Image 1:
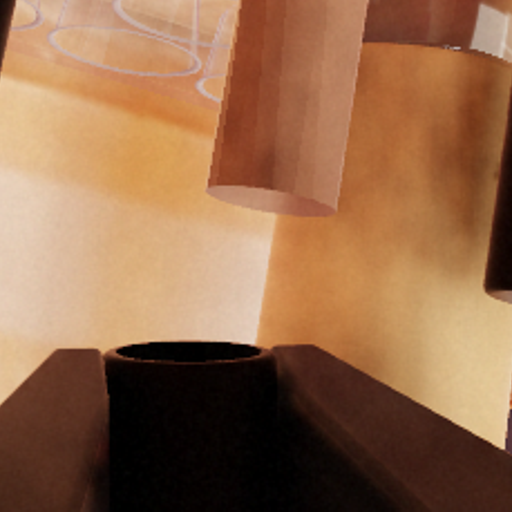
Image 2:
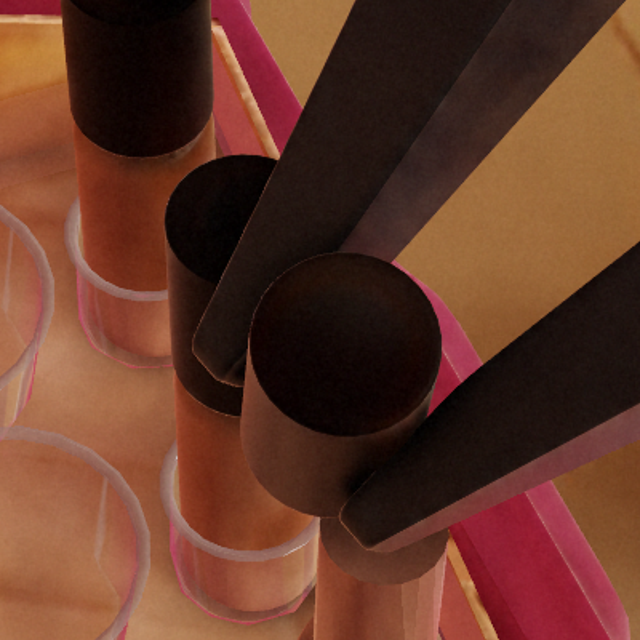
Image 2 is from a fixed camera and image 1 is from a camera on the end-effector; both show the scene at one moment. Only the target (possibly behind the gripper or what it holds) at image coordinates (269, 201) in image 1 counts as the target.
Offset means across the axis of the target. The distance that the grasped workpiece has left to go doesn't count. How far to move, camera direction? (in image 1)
2.4 mm toward the camera.
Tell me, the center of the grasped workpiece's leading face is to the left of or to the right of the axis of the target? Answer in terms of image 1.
left
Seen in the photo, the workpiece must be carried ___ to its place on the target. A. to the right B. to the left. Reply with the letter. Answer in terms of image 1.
A
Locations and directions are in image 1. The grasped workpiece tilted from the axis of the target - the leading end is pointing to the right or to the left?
left
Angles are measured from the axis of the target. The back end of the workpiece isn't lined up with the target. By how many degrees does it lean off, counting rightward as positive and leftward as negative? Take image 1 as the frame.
+10.5°
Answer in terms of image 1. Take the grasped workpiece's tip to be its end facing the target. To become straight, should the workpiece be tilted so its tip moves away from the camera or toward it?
It should be tilted so its tip moves away from the camera.
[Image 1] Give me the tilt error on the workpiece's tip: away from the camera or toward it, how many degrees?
Toward the camera, 10.9°
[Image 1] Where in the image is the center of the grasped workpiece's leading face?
[188, 351]
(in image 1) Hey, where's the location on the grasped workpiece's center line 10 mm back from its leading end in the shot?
[190, 472]
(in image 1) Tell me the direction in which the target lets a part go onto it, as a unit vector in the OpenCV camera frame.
[0.19, -0.96, 0.22]
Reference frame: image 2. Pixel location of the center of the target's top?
[383, 528]
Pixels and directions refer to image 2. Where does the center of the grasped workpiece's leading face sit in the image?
[329, 433]
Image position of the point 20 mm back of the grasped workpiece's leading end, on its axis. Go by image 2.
[340, 360]
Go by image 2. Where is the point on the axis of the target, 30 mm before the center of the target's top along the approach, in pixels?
[399, 335]
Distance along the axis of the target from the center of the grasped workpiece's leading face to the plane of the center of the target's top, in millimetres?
13.2 mm
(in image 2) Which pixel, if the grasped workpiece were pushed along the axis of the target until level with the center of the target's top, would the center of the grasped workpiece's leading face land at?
[324, 514]
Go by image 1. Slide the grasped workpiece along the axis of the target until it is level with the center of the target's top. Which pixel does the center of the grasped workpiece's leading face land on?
[215, 197]
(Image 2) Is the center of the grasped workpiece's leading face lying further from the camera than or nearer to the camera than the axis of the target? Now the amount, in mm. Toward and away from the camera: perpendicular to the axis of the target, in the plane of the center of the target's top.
further, 0.9 mm
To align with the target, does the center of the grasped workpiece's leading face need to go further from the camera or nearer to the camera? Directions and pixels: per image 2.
nearer
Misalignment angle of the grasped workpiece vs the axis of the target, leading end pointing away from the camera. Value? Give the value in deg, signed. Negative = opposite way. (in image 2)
15.0
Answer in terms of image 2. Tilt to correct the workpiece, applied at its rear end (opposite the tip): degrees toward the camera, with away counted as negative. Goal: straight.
-15.0°
